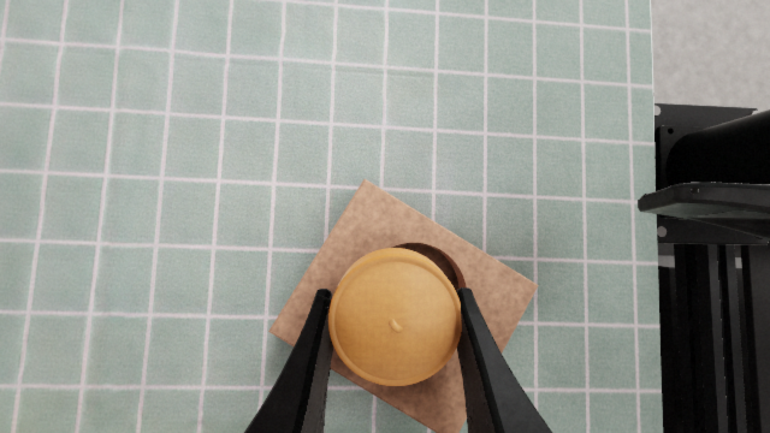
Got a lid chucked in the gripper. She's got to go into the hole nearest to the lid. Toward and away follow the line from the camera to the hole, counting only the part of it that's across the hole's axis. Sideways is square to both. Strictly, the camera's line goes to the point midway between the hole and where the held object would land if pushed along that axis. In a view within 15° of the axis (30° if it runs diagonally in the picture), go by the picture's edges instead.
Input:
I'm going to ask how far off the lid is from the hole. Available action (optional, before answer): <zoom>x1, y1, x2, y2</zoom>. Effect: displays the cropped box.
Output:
<zoom>270, 160, 530, 420</zoom>
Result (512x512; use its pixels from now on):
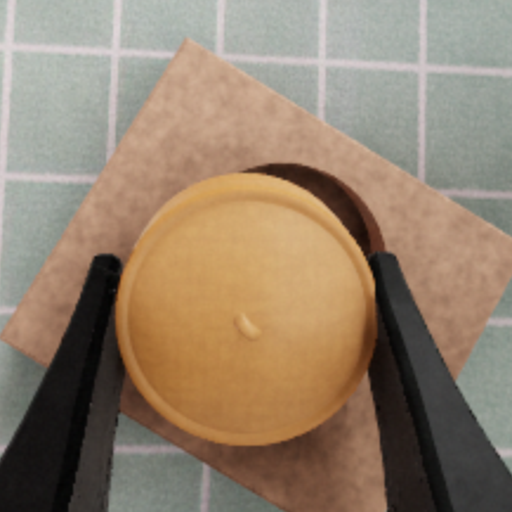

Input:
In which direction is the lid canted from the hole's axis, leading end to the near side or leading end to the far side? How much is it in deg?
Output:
5° to the near side

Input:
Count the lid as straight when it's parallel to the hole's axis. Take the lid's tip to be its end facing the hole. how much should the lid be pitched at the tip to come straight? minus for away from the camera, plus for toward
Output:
-5°

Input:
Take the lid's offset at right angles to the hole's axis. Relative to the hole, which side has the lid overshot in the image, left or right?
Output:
Left

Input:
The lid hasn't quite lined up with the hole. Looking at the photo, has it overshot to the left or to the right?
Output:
It has overshot to the left.

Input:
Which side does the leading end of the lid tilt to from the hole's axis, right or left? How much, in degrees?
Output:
6° right

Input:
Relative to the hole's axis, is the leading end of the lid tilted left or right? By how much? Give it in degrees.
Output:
6° right
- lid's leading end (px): x=244, y=288
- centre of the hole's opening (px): x=283, y=270
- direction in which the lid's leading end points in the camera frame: [0.00, -0.06, 1.00]
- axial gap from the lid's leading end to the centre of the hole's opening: 15 mm
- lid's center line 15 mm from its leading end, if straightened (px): x=249, y=306
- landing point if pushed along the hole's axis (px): x=240, y=274
